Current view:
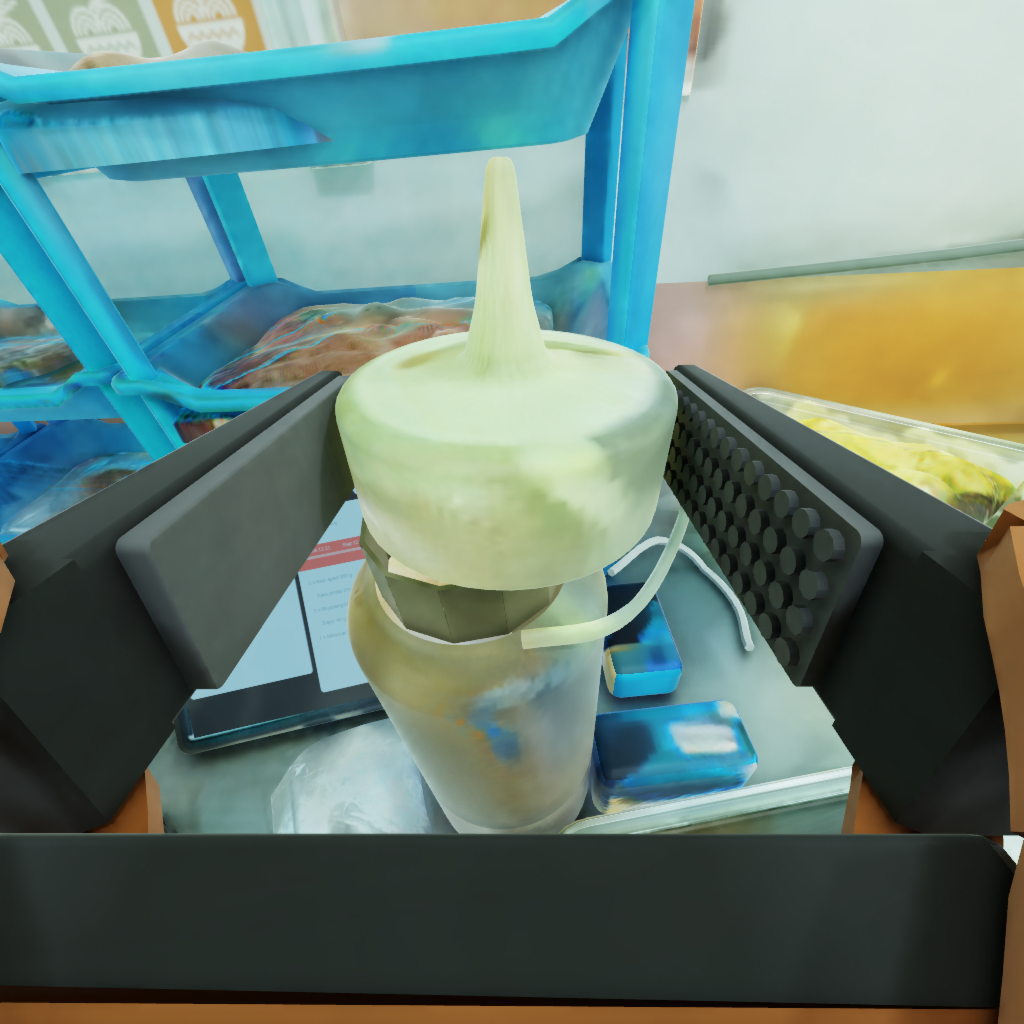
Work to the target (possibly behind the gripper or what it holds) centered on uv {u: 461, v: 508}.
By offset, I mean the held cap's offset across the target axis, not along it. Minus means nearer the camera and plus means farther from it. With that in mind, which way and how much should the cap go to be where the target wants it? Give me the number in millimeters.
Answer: +18.2 mm
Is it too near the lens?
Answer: Yes
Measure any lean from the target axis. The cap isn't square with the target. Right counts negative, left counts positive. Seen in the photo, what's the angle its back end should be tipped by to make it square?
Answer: 4°
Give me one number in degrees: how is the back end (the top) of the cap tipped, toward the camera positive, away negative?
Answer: -4°
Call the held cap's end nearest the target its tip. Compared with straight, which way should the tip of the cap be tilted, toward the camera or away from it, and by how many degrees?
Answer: Away from the camera, 4°
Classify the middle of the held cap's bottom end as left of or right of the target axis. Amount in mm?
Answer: Right, 12.8 mm
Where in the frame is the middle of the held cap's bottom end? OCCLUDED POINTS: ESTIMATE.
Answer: (509, 486)
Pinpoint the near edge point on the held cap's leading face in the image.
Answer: (535, 591)
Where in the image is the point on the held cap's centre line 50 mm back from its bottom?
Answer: (502, 230)
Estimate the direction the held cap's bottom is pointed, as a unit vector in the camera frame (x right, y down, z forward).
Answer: [0.02, 0.79, 0.62]
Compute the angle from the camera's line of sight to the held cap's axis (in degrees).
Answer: 55°
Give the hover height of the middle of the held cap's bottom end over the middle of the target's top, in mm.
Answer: 20.4 mm
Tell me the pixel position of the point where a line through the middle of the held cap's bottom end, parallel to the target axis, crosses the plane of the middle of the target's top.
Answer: (515, 547)
